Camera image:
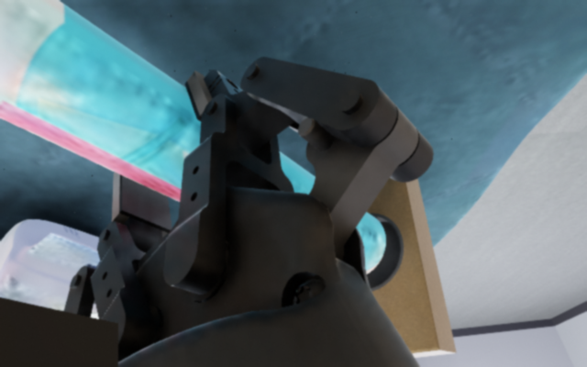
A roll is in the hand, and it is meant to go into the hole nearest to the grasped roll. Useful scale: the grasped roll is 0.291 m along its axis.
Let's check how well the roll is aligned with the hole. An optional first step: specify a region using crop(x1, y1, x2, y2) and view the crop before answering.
crop(130, 17, 480, 367)
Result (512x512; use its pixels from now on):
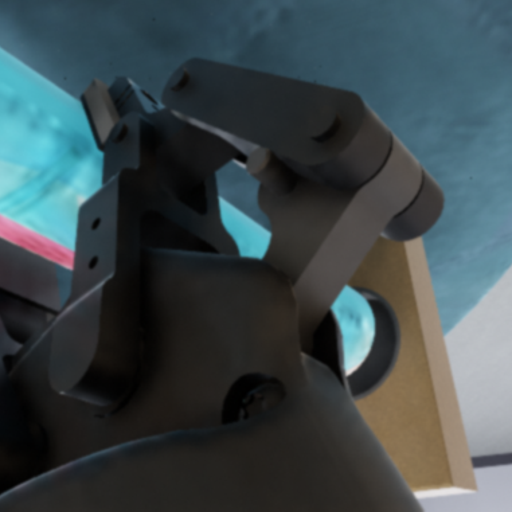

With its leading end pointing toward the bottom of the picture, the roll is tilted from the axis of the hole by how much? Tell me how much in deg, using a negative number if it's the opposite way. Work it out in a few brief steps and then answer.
Leading end at [331, 335]
50 mm back along its center line: [261, 295]
If it were straight, that would be at [258, 304]
The difference has a component of 8.9 px toward the top of the picture
At about 2.54 px/mm, that's 8.9 / 2.54 = 3.5 mm
Its tail end leans asin(3.5 / 50) = 4° that way, so its leading end points toward the bottom of the picture
Answer: 4

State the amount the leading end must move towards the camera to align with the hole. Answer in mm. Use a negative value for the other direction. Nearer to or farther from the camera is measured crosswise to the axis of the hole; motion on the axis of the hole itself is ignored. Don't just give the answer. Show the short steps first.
Leading end at [331, 335], hole at [344, 342]
Gap along the axis ≈ 11.9 mm
Pushed straight in, it lands at [346, 342]
Its miss has a component of 0.9 px nearer to the camera
Scale that way ≈ 1.78 px/mm
Offset = 0.9 / 1.78 = 0.5 mm
Answer: -0.5

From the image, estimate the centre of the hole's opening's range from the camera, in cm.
27.2 cm

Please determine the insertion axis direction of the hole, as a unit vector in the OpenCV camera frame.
[0.68, 0.36, 0.64]

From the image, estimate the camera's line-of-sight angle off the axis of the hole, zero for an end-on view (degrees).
36

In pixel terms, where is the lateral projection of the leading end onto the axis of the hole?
[330, 336]
